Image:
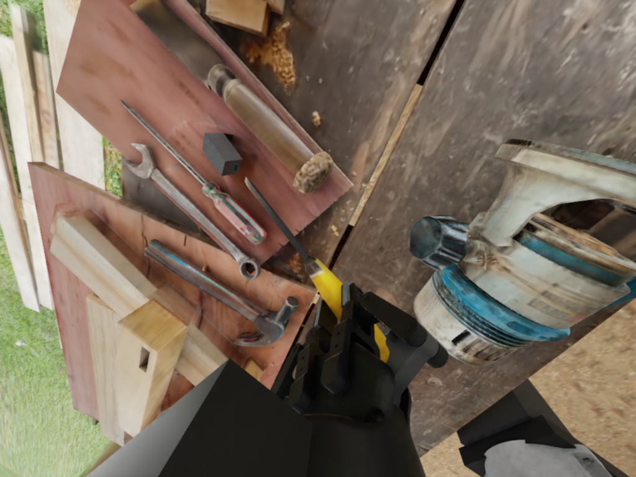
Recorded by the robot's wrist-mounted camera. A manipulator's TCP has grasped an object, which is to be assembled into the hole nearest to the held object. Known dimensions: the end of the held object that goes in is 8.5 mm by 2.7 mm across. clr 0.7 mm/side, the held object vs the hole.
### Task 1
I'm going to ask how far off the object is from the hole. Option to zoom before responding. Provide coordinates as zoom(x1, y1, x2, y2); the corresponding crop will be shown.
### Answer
zoom(200, 120, 300, 220)
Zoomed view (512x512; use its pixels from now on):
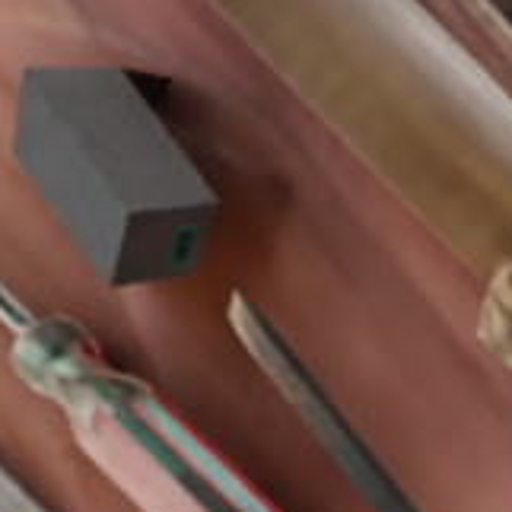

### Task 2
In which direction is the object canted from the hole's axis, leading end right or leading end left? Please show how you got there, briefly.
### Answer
Leading end at (232, 302)
30 mm back along its center line: (316, 409)
If it were straight, that would be at (312, 411)
The difference has a component of 4.1 px right
At about 4.81 px/mm, that's 4.1 / 4.81 = 0.9 mm
Its rear end leans asin(0.9 / 30) = 2° that way, so its leading end points left
So: left
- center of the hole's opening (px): (182, 247)
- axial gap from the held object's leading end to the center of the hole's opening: 15.6 mm
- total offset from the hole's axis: 2.4 mm
